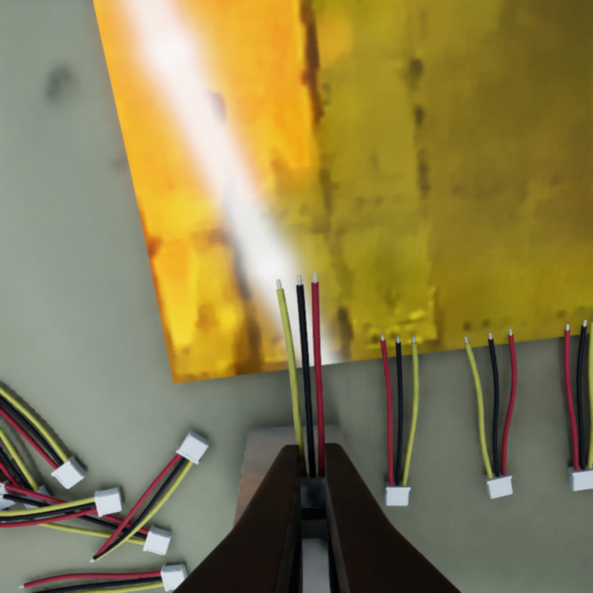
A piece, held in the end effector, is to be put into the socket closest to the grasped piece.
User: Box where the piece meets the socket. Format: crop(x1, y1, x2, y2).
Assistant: crop(190, 380, 400, 590)
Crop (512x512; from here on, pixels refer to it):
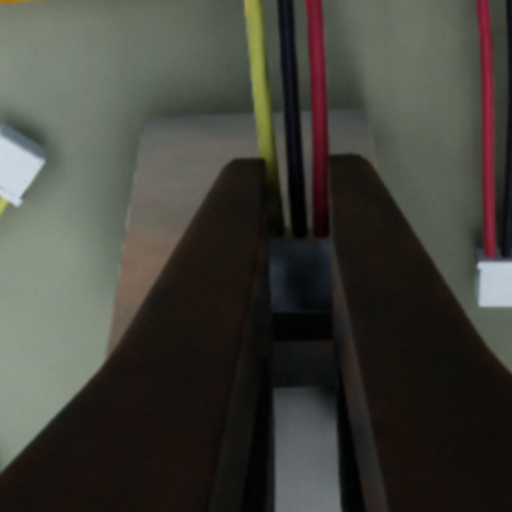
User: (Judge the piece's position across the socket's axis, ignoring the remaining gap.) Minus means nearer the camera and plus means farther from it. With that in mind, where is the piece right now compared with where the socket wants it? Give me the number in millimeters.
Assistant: -1.9 mm
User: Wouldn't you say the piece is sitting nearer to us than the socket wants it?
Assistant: Yes
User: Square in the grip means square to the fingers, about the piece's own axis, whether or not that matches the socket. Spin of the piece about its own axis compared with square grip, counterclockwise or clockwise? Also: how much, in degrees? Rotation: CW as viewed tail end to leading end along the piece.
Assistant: Clockwise, 2 deg
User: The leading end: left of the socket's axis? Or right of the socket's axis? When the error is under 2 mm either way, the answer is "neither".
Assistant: neither
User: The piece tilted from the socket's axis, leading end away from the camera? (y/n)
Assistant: No
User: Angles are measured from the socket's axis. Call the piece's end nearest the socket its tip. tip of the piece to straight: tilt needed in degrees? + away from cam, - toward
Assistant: +3°
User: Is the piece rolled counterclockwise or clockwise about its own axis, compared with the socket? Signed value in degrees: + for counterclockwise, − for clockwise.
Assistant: -4
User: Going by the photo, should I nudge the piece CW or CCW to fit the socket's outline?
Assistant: Nudge it 4° CCW.
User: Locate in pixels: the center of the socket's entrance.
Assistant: x=303, y=323
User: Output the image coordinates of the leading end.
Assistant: x=301, y=304
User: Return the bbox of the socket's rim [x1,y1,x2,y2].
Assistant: [252, 304, 357, 343]
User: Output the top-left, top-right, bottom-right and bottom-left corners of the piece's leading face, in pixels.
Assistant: x=265, y=295, x=339, y=295, x=339, y=314, x=263, y=314
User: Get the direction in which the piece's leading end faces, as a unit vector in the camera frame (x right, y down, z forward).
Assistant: [0.04, 0.98, 0.20]
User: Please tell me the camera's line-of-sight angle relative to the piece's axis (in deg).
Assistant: 57 deg
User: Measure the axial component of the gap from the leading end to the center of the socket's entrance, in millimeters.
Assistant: 3.2 mm
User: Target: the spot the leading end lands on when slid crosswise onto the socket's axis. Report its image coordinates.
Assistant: x=302, y=290
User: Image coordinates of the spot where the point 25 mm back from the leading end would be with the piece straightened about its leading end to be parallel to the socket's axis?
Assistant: x=291, y=27
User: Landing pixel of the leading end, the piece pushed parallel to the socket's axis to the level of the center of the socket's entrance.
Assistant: x=303, y=337
